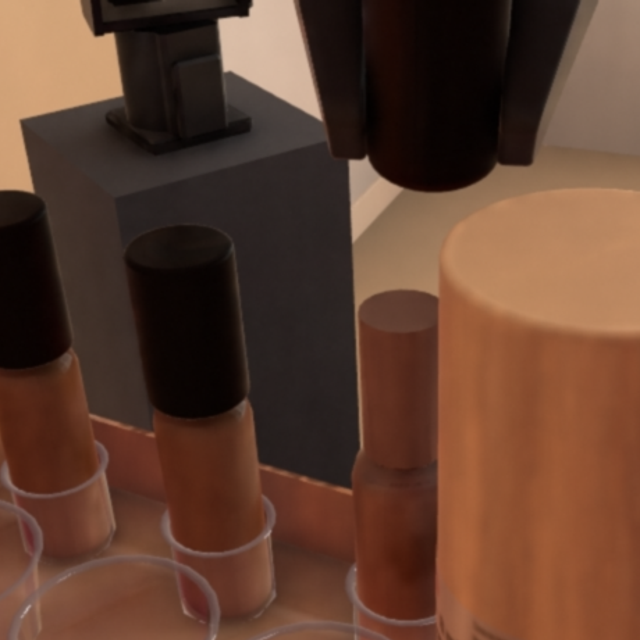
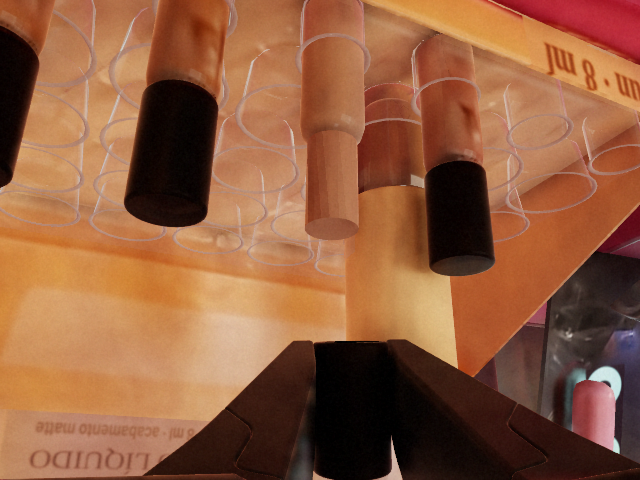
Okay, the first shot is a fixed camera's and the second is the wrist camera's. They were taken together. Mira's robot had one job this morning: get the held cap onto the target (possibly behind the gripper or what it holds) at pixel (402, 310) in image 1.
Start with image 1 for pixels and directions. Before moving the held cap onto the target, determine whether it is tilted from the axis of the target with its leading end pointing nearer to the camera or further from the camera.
further
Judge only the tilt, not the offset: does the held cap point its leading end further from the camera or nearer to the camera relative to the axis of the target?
further
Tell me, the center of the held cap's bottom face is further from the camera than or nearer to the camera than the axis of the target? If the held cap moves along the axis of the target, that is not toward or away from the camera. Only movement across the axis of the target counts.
nearer
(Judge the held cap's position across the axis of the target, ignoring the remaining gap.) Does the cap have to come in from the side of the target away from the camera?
No
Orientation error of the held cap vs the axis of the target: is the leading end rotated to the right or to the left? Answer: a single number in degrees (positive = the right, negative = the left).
-1.0
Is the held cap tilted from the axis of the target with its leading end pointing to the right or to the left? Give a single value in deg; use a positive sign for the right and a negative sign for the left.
-1.0
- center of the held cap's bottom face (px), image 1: (433, 153)
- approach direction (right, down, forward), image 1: [0.04, 0.82, 0.58]
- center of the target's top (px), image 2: (331, 229)
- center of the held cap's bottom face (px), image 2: (350, 341)
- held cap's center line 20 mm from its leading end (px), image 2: (352, 449)
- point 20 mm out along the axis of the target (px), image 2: (331, 325)
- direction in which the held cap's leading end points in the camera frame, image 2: [-0.01, -0.99, 0.16]
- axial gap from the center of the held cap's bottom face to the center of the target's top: 22.0 mm
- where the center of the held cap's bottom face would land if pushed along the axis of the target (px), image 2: (349, 237)
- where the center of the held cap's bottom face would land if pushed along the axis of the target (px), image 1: (432, 327)
